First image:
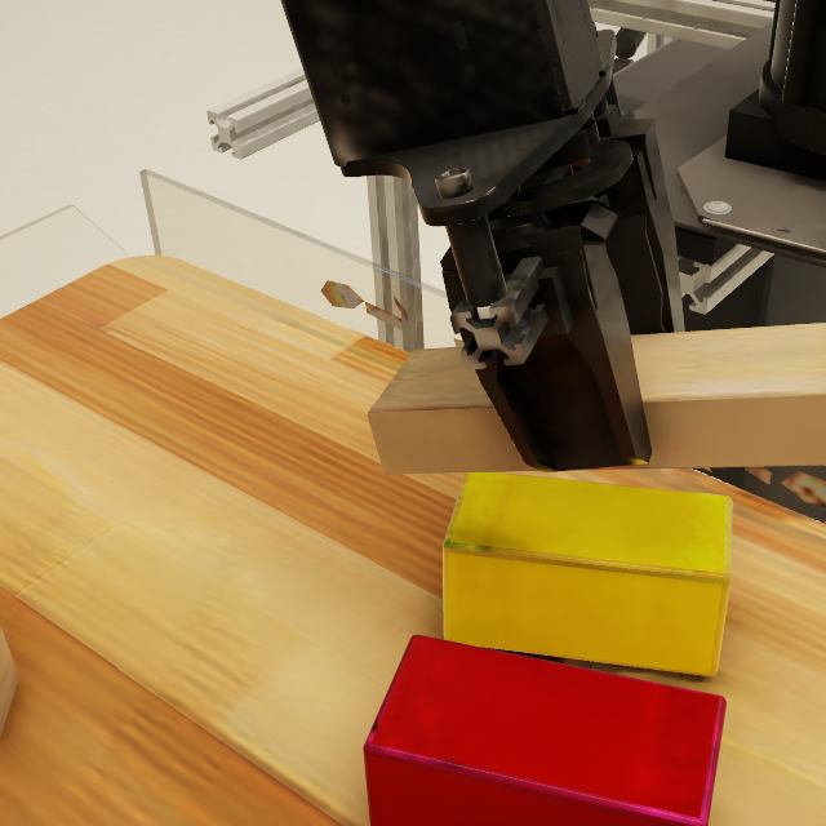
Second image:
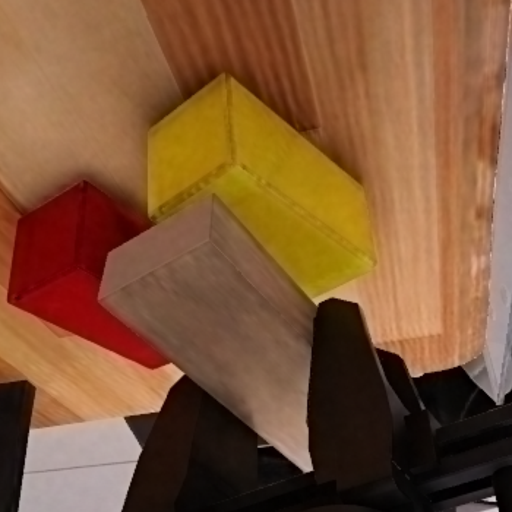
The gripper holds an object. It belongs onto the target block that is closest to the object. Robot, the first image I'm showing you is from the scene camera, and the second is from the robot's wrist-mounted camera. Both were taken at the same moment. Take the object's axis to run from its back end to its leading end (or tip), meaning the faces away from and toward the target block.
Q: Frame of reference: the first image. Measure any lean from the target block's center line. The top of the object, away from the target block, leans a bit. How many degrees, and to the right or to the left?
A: 12° to the left
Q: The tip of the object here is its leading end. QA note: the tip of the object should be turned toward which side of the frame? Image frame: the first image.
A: Left
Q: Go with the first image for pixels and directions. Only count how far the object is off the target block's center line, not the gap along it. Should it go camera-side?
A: No.
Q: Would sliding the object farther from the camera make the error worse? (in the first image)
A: No
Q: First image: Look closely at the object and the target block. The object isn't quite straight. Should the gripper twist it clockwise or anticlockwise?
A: anticlockwise
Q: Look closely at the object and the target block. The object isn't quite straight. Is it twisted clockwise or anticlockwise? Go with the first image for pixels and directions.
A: clockwise
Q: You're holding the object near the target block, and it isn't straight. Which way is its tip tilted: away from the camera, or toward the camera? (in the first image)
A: toward
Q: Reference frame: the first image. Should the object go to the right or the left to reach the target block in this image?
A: The left
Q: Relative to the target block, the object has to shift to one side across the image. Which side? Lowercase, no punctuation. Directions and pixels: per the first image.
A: left
